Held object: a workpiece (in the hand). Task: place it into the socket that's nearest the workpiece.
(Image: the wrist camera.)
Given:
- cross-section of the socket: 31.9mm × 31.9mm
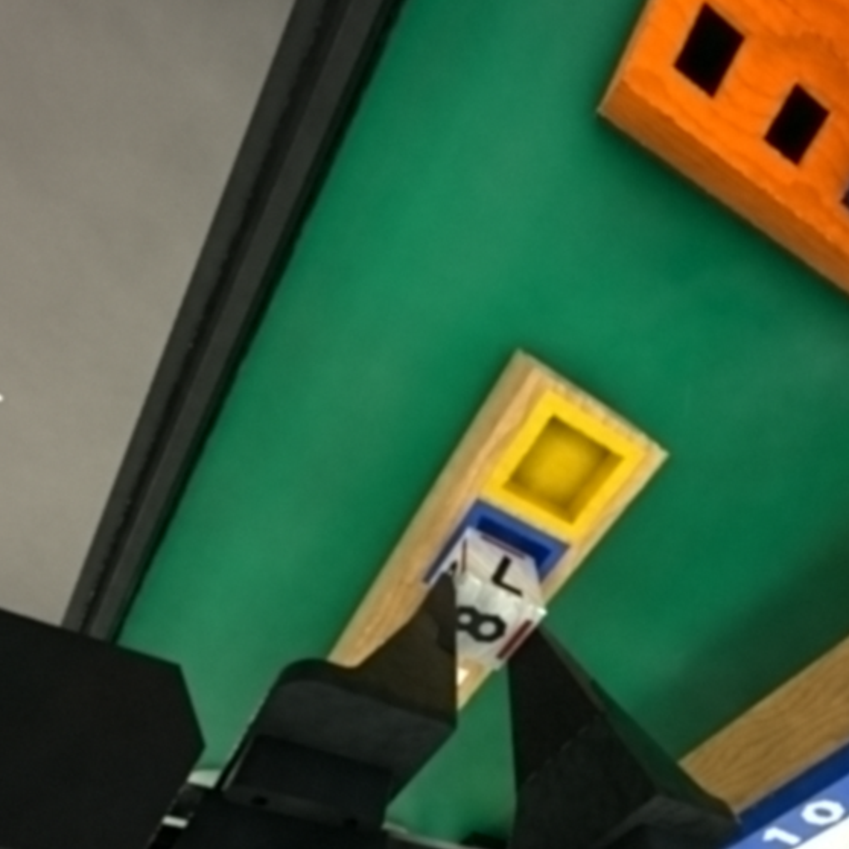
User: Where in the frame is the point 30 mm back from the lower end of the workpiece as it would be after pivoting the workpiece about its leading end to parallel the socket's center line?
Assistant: (484,628)

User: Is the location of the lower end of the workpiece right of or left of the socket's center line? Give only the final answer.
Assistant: left

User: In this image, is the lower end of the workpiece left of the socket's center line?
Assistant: yes

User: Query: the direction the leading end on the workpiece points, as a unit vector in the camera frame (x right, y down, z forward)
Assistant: [-0.08, -0.40, 0.91]

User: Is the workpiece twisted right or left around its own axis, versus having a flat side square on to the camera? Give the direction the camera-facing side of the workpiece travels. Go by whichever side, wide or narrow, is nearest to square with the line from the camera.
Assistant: right

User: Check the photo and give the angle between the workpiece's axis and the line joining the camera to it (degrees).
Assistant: 37 deg

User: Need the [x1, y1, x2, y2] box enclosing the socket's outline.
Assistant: [440, 515, 551, 605]

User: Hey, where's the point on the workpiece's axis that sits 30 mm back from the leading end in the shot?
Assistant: (483,627)

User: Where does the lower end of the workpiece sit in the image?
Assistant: (482,570)

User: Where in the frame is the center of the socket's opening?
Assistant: (496,563)

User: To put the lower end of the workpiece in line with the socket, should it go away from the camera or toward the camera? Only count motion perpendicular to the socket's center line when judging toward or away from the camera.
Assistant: toward

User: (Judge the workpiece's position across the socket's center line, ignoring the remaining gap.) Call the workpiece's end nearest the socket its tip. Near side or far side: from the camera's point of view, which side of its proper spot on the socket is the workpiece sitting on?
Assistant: Far side

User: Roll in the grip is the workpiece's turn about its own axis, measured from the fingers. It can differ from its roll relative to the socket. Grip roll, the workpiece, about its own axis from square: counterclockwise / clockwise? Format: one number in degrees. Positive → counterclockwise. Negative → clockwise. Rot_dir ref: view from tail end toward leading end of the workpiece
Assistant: 0

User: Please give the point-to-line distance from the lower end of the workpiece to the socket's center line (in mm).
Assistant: 6 mm
